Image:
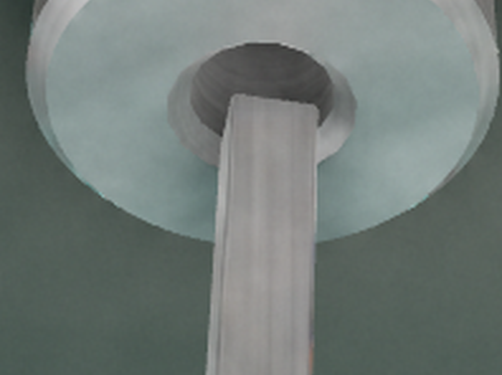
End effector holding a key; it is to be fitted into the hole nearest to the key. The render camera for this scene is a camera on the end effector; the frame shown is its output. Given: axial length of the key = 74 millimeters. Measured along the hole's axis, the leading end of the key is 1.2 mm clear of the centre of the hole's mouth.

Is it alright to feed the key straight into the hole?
Yes. It's lined up and straight, so slide it straight in.
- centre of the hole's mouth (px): (261, 112)
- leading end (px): (268, 124)
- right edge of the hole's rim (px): (350, 114)
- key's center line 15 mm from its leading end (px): (263, 253)
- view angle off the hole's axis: 46.7°
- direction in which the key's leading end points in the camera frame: [0.04, -0.87, 0.50]
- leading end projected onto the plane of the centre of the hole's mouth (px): (268, 114)
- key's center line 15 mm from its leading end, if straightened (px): (265, 252)
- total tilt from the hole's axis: 1.3°
